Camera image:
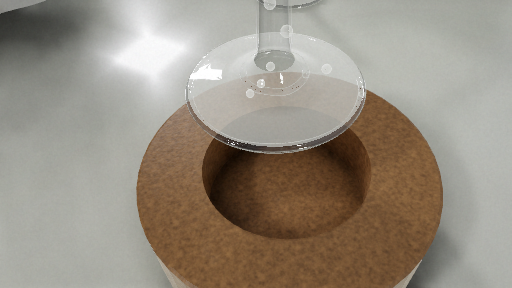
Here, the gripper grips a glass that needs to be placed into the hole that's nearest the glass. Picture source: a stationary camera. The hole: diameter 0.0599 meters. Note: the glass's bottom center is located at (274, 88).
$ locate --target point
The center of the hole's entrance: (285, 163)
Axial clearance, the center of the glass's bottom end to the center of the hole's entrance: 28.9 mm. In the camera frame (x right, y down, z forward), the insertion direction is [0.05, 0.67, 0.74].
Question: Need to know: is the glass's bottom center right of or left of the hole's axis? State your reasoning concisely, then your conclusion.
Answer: Bottom at (274, 88), hole at (285, 163)
Gap along the axis ≈ 28.9 mm
Pushed straight in, it lands at (275, 148)
Its miss has a component of 9.4 px left
Scale that way ≈ 2.75 px/mm
Offset = 9.4 / 2.75 = 3.4 mm
=> left

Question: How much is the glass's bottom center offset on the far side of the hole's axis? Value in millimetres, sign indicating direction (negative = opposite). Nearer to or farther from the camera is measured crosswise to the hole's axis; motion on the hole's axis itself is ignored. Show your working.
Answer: Bottom at (274, 88), hole at (285, 163)
Gap along the axis ≈ 28.9 mm
Pushed straight in, it lands at (275, 148)
Its miss has a component of 15.0 px away from the camera
Scale that way ≈ 2.1 px/mm
Offset = 15.0 / 2.1 = 7.1 mm
=> 7.1

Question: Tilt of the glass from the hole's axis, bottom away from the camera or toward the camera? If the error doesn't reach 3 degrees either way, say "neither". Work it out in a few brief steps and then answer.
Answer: Bottom at (274, 88)
20 mm back along its center line: (274, 32)
If it were straight, that would be at (273, 32)
The difference has a component of 0.1 px away from the camera
At about 2.01 px/mm, that's 0.1 / 2.01 = 0.0 mm
Its tail end leans asin(0.0 / 20) = 0° that way
=> neither

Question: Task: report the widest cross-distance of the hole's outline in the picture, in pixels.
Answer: 170 px

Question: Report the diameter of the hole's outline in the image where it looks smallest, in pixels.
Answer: 132 px

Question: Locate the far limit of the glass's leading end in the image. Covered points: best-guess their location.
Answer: (274, 37)

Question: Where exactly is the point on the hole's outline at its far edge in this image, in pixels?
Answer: (284, 106)

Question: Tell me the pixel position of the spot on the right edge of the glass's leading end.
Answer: (364, 87)

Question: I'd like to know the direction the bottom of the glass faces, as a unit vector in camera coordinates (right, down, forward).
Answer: [0.04, 0.67, 0.74]

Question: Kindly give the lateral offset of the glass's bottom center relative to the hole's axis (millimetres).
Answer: 7.9 mm
